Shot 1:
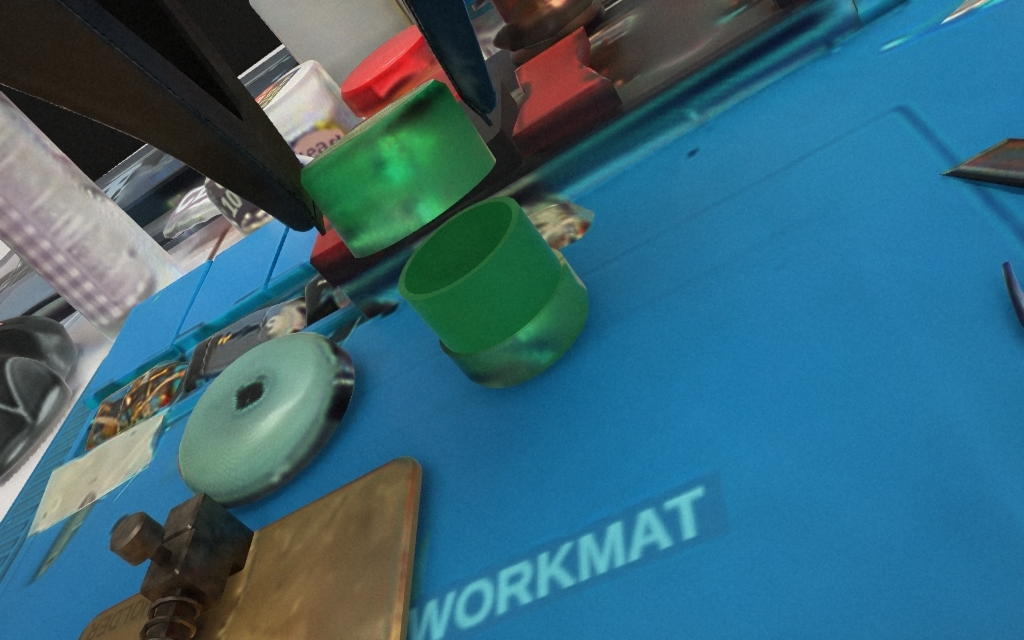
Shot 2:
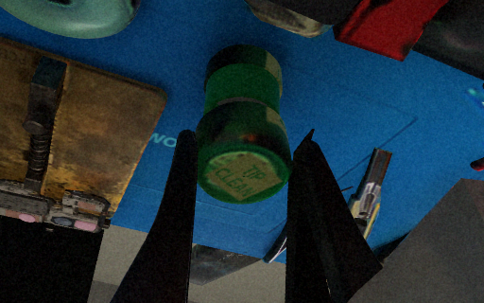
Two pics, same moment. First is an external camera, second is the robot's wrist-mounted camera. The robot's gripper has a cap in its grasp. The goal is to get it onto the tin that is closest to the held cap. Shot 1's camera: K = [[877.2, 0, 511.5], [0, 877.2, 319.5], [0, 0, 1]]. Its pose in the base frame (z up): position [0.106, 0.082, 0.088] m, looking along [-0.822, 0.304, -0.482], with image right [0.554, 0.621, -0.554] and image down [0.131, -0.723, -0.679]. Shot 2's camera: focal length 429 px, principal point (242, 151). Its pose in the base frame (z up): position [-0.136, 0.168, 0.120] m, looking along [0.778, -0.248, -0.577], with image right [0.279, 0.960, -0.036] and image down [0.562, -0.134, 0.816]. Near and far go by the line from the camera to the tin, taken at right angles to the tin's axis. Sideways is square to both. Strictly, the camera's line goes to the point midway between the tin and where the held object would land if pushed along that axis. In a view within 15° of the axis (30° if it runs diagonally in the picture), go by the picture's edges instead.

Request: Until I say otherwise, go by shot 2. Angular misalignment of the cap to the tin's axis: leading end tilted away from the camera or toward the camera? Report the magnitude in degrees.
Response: Away, 10°
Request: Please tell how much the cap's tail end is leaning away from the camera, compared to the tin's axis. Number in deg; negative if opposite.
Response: -10
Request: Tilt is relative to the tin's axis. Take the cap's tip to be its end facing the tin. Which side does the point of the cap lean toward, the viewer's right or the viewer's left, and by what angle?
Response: The viewer's left, 5°
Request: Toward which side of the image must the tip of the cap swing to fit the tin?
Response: Right
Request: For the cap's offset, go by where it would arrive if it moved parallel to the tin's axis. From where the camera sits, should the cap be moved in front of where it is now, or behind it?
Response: behind
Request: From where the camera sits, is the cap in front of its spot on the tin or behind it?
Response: in front
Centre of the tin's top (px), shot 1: (457, 246)
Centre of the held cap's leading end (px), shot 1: (424, 206)
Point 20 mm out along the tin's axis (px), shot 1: (386, 159)
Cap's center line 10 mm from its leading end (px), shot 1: (390, 158)
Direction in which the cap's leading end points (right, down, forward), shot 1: [0.54, 0.78, 0.32]
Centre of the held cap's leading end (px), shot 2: (240, 137)
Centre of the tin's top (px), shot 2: (241, 120)
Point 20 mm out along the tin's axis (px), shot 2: (239, 169)
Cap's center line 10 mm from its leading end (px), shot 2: (242, 159)
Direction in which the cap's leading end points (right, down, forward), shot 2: [-0.05, -0.70, 0.71]
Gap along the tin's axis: 9 mm
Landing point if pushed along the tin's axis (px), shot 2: (241, 116)
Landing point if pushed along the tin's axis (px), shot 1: (453, 243)
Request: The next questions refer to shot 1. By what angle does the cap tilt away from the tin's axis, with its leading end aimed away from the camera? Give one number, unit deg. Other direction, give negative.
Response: -10
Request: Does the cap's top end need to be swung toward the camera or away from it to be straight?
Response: The top end needs to be swung toward the camera.
